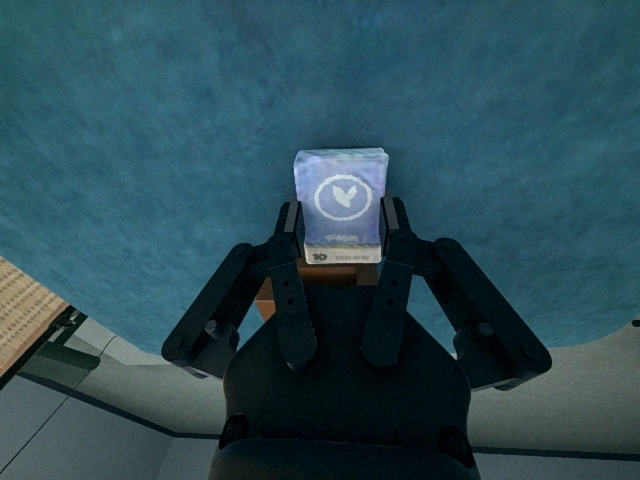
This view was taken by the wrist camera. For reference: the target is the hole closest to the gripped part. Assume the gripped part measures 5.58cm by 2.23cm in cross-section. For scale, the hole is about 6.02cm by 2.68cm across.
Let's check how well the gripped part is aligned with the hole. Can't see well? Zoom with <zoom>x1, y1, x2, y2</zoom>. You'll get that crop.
<zoom>250, 80, 480, 310</zoom>
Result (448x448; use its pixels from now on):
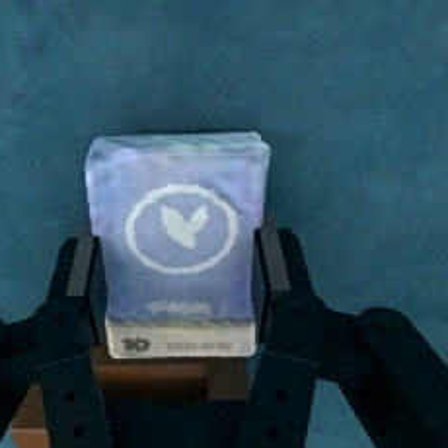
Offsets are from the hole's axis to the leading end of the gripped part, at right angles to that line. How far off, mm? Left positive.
-18 mm
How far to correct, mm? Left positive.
18 mm
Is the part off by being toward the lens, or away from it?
Toward the lens, 4 mm.
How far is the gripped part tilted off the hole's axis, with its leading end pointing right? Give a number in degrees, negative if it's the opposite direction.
-2
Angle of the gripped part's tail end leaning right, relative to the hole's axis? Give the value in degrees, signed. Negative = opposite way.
2
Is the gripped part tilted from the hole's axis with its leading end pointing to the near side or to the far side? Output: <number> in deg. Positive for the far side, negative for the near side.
-7
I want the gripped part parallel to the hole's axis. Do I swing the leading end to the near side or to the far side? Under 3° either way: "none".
Far side
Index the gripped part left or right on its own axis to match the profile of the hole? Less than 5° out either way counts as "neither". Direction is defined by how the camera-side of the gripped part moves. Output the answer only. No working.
neither
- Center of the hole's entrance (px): (138, 388)
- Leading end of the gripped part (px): (179, 342)
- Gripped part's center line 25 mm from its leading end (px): (177, 286)
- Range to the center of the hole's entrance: 20.7 cm
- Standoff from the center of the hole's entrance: 29 mm
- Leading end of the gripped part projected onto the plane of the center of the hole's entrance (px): (182, 391)
